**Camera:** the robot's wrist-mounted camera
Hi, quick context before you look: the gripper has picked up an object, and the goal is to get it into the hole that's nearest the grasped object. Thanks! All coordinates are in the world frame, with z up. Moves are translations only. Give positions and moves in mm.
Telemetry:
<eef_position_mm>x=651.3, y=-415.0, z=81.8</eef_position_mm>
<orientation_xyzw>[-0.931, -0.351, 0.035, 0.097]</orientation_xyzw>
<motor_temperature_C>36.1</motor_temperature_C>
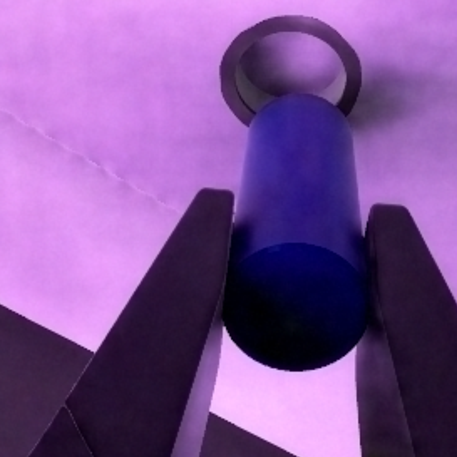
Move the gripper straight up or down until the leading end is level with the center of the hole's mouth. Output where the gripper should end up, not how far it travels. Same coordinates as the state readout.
x=651.3, y=-415.0, z=74.3
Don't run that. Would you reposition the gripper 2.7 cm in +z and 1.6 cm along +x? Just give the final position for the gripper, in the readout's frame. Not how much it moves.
x=667.3, y=-415.0, z=108.8
